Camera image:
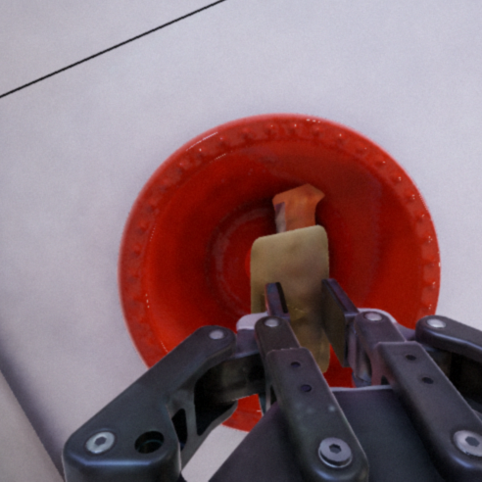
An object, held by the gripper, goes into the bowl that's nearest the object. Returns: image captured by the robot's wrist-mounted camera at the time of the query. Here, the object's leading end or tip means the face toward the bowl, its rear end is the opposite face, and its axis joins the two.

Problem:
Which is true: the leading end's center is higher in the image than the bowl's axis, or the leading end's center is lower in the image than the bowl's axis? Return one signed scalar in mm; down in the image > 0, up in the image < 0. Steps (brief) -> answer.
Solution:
Leading end at (290, 301), bowl at (285, 278)
Gap along the axis ≈ 1.0 mm
Pushed straight in, it lands at (289, 300)
Its miss has a component of 22.2 px down in the image
Scale that way ≈ 2.19 px/mm
Offset = 22.2 / 2.19 = 10.1 mm
Answer: 10.1

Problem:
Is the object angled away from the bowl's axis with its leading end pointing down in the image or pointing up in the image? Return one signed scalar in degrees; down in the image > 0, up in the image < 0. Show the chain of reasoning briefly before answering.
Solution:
Leading end at (290, 301)
10 mm back along its center line: (294, 307)
If it were straight, that would be at (294, 307)
The difference has a component of 0.5 px down in the image
At about 2.33 px/mm, that's 0.5 / 2.33 = 0.2 mm
Its rear end leans asin(0.2 / 10) = 1° that way, so its leading end points up in the image
Answer: -1

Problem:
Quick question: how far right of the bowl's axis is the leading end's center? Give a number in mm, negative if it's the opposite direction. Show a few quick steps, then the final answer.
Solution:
Leading end at (290, 301), bowl at (285, 278)
Gap along the axis ≈ 1.0 mm
Pushed straight in, it lands at (289, 300)
Its miss has a component of 4.3 px right
Scale that way ≈ 2.2 px/mm
Offset = 4.3 / 2.2 = 2.0 mm
Answer: 2.0
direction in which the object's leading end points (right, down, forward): [-0.08, -0.09, 0.99]
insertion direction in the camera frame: [-0.07, -0.07, 1.00]
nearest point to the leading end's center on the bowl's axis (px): (285, 279)
